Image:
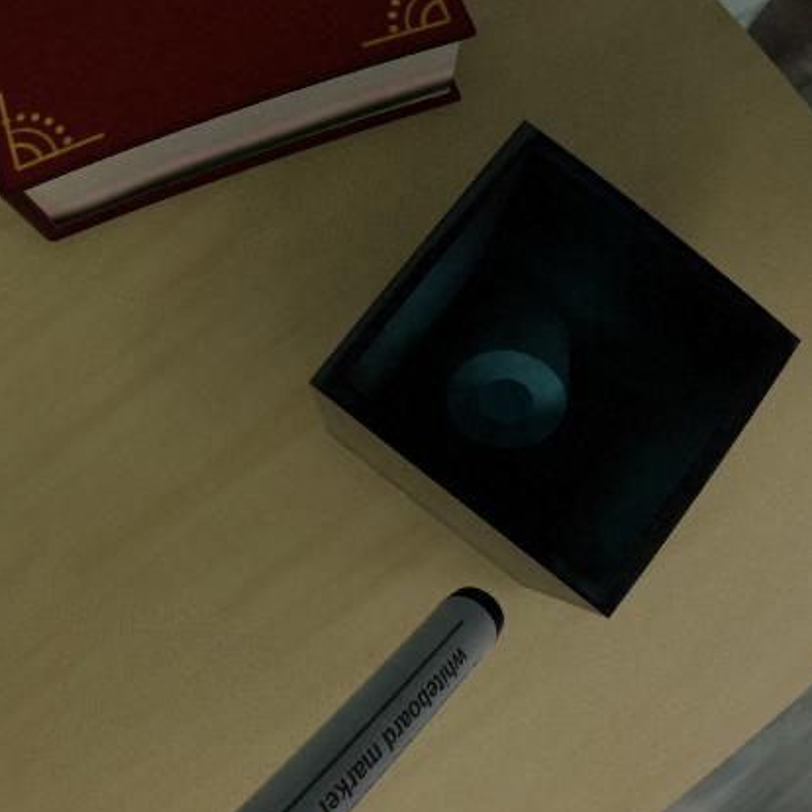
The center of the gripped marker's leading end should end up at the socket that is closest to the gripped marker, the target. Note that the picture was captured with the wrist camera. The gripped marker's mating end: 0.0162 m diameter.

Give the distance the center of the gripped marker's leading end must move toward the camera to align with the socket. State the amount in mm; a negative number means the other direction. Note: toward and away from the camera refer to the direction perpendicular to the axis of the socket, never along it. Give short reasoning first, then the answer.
Leading end at (479, 610), socket at (506, 401)
Gap along the axis ≈ 90.7 mm
Pushed straight in, it lands at (511, 395)
Its miss has a component of 6.9 px toward the camera
Scale that way ≈ 2.58 px/mm
Offset = 6.9 / 2.58 = 2.7 mm
So: -2.7
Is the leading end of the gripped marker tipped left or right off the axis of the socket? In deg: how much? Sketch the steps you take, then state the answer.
Leading end at (479, 610)
50 mm back along its center line: (364, 737)
If it were straight, that would be at (449, 786)
The difference has a component of 91.9 px left
At about 4.85 px/mm, that's 91.9 / 4.85 = 18.9 mm
Its tail end leans asin(18.9 / 50) = 22° that way, so its leading end points right
So: right, 22 degrees
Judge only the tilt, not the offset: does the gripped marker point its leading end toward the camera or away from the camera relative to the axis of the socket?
away
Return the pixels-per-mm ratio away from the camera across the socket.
2.6
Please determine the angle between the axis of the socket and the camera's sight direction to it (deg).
36 degrees
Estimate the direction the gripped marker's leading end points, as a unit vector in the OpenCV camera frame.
[0.55, -0.39, 0.74]
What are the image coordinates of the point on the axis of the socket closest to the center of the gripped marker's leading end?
(472, 616)
